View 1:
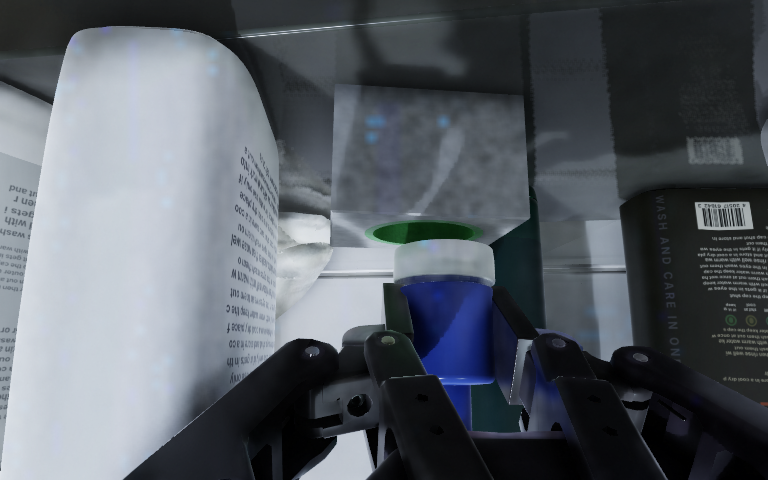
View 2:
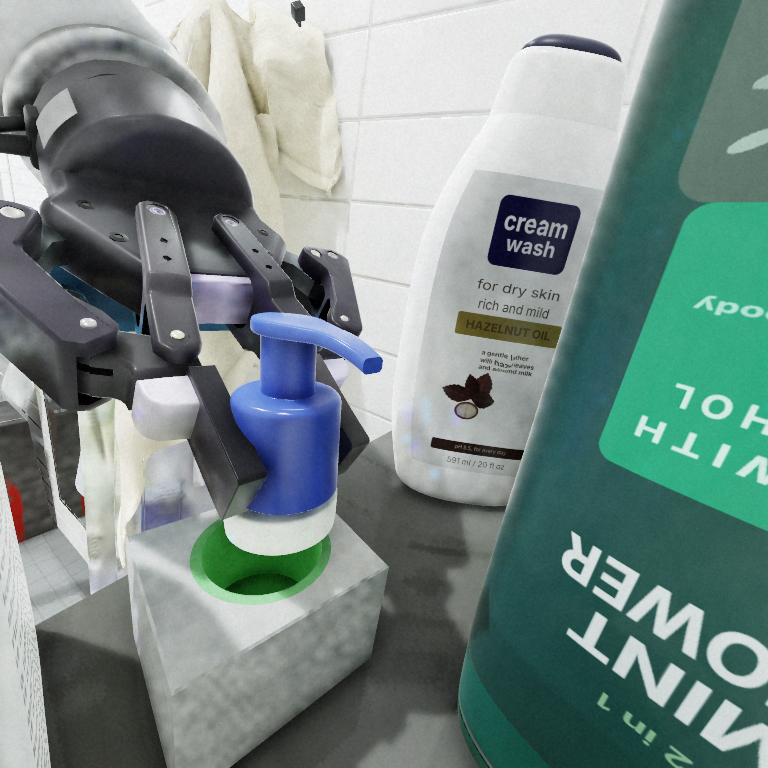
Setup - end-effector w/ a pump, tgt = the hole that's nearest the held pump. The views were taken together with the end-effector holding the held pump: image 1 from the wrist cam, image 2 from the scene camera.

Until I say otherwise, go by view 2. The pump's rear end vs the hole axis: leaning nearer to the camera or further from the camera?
further

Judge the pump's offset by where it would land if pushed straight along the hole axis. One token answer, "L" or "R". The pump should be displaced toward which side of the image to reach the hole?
L

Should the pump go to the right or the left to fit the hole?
It should go to the left.

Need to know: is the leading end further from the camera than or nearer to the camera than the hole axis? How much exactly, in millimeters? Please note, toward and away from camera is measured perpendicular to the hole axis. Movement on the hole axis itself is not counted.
4.8 mm further

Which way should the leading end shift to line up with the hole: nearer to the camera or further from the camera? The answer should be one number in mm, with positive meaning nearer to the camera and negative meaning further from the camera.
4.8

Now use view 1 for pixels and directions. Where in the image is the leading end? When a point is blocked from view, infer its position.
(443, 252)

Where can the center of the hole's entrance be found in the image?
(423, 234)

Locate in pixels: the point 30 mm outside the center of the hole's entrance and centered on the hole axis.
(424, 323)

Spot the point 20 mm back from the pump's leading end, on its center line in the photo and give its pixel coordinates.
(444, 312)

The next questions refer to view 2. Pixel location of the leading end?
(281, 518)

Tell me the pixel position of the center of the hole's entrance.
(264, 546)

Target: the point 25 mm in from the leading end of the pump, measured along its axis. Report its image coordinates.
(283, 446)

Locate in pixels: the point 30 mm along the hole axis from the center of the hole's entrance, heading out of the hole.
(269, 461)

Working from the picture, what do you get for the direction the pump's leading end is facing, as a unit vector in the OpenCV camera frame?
[-0.10, 0.95, 0.29]

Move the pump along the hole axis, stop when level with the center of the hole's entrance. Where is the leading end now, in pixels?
(280, 534)

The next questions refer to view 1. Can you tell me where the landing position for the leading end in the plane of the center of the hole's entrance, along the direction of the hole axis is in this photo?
(442, 233)

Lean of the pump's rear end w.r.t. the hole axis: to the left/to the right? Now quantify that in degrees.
0 degrees

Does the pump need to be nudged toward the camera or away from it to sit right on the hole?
Away from it

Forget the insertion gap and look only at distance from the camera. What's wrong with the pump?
Too close to the camera.
